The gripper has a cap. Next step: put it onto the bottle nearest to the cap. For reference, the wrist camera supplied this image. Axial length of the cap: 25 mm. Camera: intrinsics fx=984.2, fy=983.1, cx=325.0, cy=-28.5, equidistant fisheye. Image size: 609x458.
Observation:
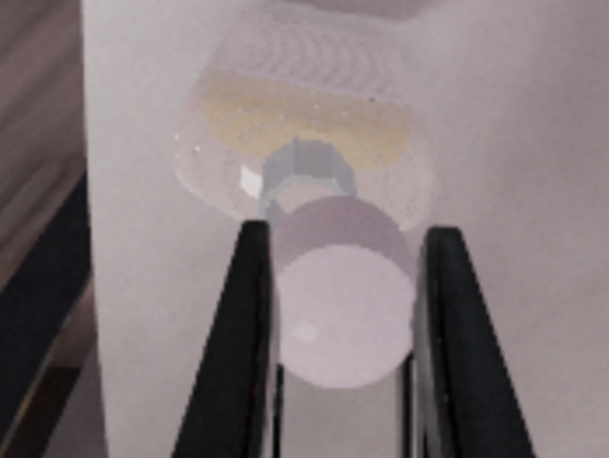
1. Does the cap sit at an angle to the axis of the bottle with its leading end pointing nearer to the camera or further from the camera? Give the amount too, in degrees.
Further, 8 degrees

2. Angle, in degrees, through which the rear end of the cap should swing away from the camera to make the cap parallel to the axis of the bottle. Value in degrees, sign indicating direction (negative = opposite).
+8

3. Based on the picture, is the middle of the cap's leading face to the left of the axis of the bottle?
No

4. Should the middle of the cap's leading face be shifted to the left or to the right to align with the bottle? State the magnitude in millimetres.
Left, 4.5 mm

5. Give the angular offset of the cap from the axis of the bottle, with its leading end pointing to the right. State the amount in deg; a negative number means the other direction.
0

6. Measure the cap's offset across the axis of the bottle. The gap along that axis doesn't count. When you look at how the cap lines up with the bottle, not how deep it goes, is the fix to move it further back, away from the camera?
No

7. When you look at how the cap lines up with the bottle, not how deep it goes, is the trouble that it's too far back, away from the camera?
Yes

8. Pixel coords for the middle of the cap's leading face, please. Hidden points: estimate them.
(338, 266)

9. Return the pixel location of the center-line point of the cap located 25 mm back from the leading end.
(342, 323)

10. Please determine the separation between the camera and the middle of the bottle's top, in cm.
15.4 cm

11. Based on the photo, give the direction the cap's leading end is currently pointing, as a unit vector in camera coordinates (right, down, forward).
[-0.01, 0.01, 1.00]

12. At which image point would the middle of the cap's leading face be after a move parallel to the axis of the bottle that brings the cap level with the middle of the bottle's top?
(335, 235)

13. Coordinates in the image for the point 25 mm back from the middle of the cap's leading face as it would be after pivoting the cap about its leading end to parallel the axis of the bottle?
(344, 348)

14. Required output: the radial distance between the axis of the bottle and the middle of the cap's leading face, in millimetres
5.0 mm
